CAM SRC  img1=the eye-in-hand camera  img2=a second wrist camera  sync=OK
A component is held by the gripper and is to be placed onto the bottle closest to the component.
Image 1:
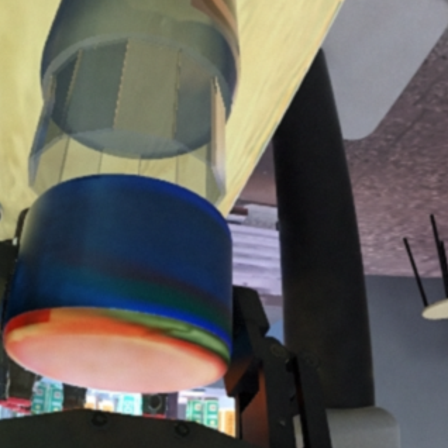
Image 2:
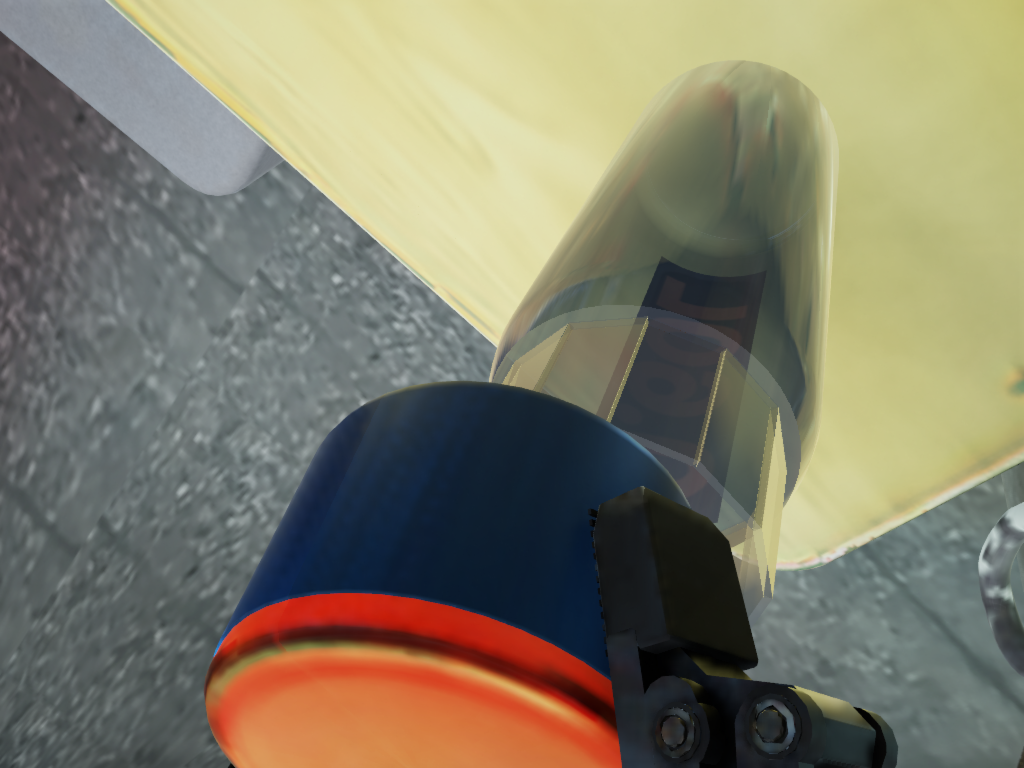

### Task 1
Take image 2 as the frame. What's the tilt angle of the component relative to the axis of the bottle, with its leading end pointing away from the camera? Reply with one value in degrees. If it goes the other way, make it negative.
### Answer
-3
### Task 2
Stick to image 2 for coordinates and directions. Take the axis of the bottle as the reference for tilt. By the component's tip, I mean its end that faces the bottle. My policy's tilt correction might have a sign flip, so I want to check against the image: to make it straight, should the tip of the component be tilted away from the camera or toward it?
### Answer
The tip should be tilted away from the camera.
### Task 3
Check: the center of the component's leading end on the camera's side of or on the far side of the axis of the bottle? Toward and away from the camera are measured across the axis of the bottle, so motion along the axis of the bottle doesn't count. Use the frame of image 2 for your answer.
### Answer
camera's side
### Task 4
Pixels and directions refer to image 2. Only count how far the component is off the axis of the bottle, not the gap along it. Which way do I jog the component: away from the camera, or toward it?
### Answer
away
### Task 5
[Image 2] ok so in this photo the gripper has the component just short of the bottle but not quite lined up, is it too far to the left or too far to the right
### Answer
too far to the left
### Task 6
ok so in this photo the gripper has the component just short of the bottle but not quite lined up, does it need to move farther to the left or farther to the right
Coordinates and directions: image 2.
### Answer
farther to the right
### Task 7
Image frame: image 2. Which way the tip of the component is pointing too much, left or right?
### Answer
It points too much to the left.
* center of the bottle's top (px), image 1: (124, 191)
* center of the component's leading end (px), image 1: (127, 239)
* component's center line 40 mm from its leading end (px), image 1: (115, 366)
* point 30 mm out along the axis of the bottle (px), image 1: (113, 293)
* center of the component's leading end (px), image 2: (500, 534)
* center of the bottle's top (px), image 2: (596, 557)
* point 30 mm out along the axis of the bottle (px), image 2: (545, 708)
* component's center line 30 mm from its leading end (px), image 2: (449, 702)
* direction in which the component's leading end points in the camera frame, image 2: [0.22, -0.62, 0.75]
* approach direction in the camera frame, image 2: [0.31, -0.55, 0.77]
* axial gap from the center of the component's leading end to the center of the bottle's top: 7 mm
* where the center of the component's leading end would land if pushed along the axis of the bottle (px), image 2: (514, 504)
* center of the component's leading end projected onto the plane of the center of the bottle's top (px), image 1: (130, 217)
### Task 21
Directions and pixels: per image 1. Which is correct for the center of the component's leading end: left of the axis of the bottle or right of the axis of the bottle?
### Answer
right
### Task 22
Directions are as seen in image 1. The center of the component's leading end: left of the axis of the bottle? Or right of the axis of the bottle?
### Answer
right
